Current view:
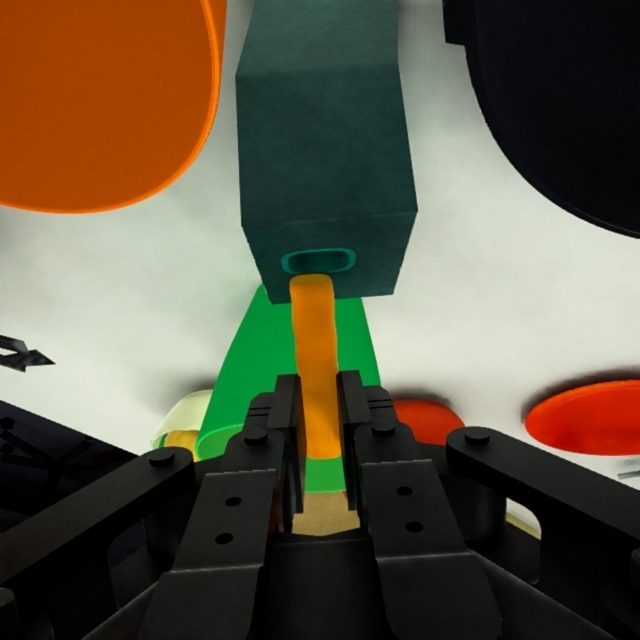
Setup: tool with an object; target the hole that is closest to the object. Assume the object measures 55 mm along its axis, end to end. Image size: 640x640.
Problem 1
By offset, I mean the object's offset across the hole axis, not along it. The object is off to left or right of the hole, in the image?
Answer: Left
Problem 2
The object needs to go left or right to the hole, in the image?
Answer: Right
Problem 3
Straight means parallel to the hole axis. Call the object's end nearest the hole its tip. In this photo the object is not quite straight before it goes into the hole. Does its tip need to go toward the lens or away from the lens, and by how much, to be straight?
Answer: Away from the lens, 40°
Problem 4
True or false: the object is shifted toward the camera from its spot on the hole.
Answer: False
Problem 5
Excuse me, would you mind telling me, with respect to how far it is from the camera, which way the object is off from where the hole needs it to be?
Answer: Too far from the camera
